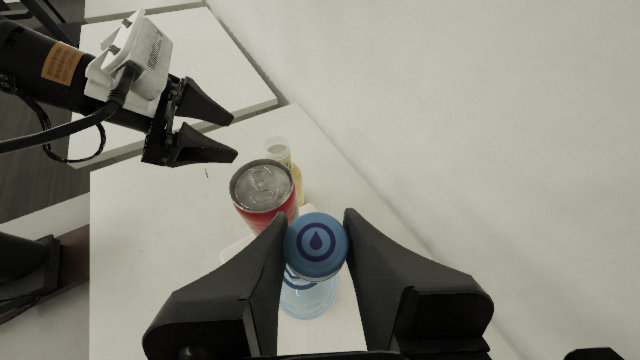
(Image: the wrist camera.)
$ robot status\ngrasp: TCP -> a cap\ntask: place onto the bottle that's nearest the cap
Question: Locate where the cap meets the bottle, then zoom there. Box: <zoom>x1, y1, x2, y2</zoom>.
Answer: <zoom>250, 200, 380, 330</zoom>
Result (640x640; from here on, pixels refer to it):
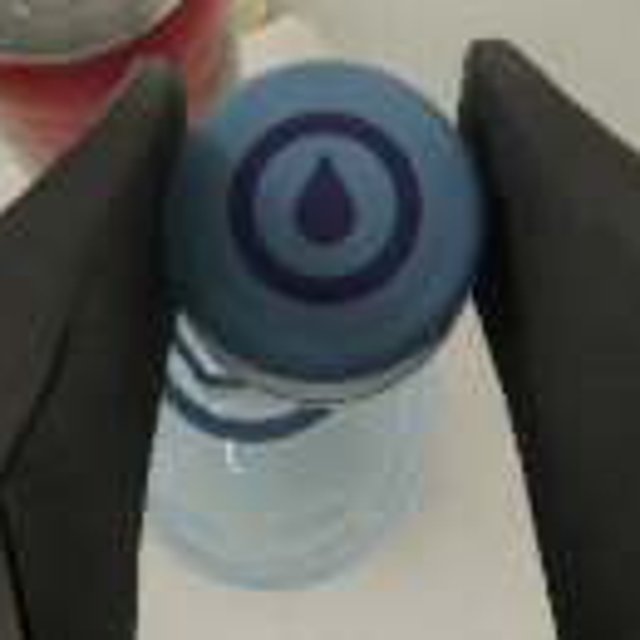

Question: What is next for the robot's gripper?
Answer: Shift the cap 9.0 mm left and 2.1 mm up in the image. Then push it straight on.

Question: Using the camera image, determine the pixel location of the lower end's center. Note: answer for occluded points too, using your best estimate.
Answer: (323, 241)

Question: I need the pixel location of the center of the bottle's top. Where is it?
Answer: (252, 290)

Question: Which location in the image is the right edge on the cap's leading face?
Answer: (472, 242)

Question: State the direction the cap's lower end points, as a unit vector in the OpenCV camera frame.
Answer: [-0.03, 0.55, 0.83]

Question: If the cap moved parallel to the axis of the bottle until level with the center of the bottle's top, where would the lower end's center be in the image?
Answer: (321, 307)

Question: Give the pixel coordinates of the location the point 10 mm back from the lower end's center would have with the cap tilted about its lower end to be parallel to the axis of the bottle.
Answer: (324, 212)

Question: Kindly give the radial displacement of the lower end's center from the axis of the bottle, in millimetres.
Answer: 9.3 mm
